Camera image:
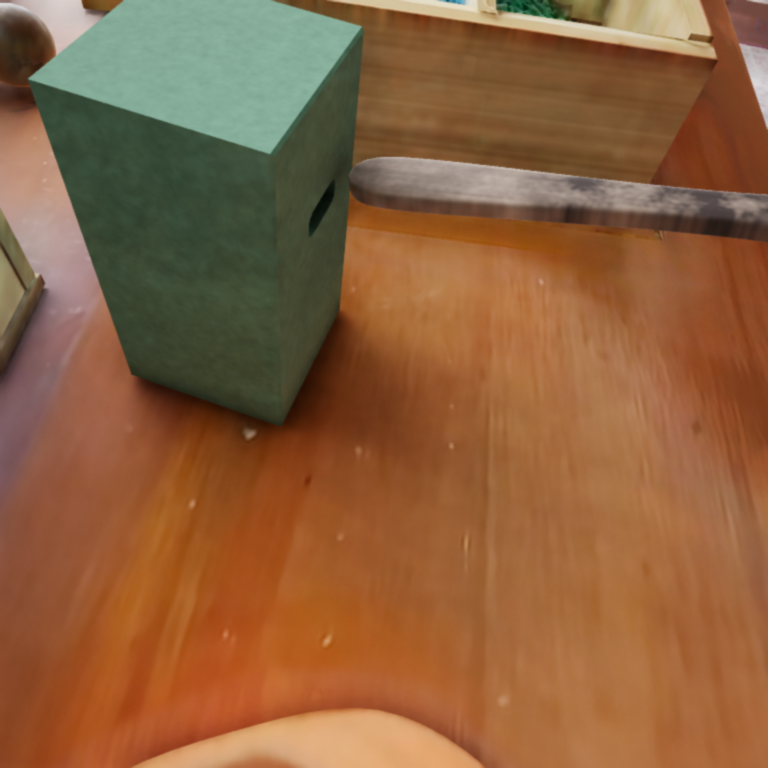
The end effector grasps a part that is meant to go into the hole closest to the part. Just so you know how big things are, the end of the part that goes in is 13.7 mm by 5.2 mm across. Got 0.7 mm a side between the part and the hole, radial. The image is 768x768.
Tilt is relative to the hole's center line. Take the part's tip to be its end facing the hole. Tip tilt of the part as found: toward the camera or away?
As found, the tip is tilted 9° away from the camera.
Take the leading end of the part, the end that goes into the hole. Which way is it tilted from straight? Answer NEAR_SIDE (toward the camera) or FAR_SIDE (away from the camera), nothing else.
FAR_SIDE
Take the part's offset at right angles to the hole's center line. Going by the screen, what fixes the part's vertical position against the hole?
Bring it lower
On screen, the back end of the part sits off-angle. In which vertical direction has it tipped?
Up
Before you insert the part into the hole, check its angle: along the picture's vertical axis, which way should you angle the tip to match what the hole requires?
Up
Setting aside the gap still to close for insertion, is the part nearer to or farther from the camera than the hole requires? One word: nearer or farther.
farther
